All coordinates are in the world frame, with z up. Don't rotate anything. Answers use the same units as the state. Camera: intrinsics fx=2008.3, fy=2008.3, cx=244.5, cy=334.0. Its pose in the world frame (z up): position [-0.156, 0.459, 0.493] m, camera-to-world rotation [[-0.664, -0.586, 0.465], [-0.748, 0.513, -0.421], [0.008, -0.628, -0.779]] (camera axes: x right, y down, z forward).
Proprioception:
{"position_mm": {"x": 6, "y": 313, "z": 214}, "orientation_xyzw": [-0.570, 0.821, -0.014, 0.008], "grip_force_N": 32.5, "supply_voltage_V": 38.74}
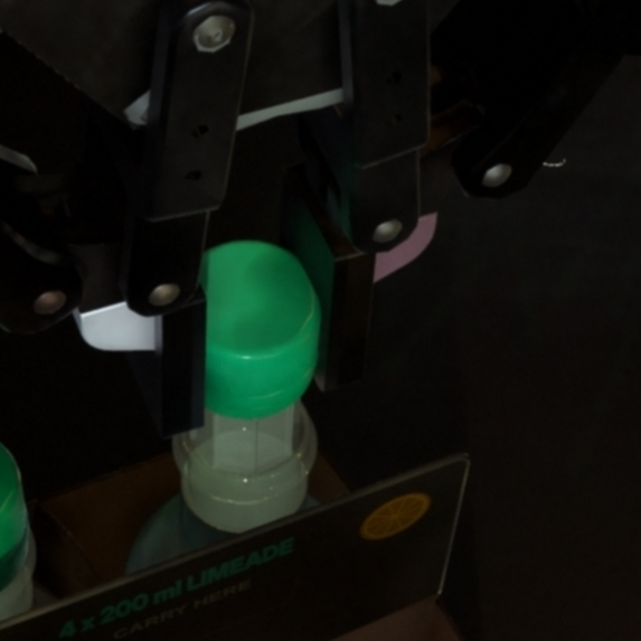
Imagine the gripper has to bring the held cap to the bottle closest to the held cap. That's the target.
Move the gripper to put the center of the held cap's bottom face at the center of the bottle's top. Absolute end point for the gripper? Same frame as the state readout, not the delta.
{"x": 5, "y": 313, "z": 210}

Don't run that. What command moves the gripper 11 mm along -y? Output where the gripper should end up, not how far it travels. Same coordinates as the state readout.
{"x": 6, "y": 302, "z": 214}
